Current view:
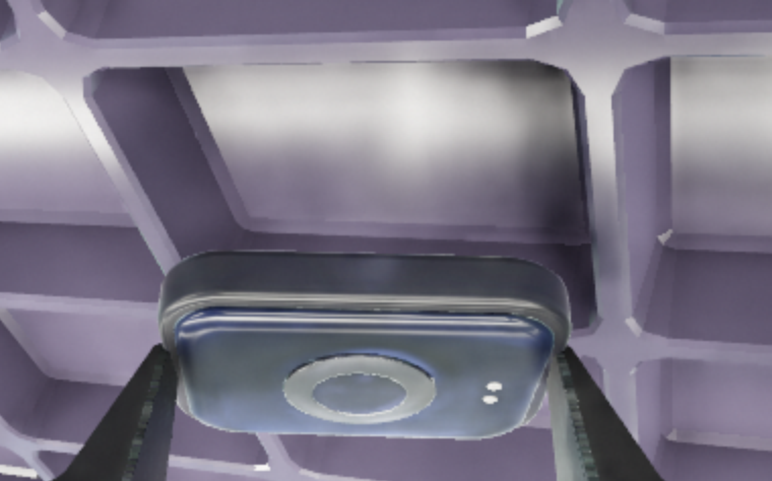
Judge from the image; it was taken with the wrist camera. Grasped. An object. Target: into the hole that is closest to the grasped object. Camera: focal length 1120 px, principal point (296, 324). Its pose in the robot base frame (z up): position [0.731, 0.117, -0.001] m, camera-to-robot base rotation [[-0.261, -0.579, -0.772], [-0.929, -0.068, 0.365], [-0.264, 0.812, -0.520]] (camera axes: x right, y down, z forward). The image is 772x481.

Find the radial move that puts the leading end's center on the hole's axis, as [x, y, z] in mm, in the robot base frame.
[1.8, 5.4, 0.0]

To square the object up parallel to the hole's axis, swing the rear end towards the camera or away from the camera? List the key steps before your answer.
If it were straight, the object would be seen about 58° from end-on
It's seen about 60° from end-on
Its rear end leans 60 - 58 = 2° away from the camera, so its leading end points towards the camera
Final answer: Towards

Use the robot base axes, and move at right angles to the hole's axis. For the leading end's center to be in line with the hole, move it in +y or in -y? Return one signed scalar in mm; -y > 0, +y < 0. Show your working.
Move right ≈ -5.6 mm, along [-0.39, -0.92, 0.00]
Move away from the camera ≈ 0.4 mm, along [-0.92, 0.39, 0.00]
y: -5.6 × -0.92 + 0.4 × 0.39 = 5.3 mm
Final answer: -5.3

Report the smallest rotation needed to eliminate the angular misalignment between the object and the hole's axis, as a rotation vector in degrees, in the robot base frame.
[-12, 7, 0]

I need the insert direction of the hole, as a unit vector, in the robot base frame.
[0.00, 0.00, -1.00]

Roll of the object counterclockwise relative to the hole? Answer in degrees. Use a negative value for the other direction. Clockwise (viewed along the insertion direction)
-16

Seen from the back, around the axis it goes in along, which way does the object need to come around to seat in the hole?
Counterclockwise

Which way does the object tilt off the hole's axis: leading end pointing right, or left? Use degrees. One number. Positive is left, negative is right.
14

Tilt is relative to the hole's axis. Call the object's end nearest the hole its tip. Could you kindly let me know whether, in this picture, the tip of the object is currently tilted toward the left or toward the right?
The tip is tilted toward the left.

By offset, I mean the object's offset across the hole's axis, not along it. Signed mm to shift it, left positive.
5.6 mm
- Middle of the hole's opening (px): (351, 212)
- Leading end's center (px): (359, 324)
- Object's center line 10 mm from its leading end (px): (359, 390)
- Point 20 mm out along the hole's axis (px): (316, 324)
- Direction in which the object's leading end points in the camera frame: [0.04, -0.87, 0.49]
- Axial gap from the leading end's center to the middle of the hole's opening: 18.2 mm
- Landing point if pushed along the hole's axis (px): (389, 222)
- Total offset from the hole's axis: 5.7 mm
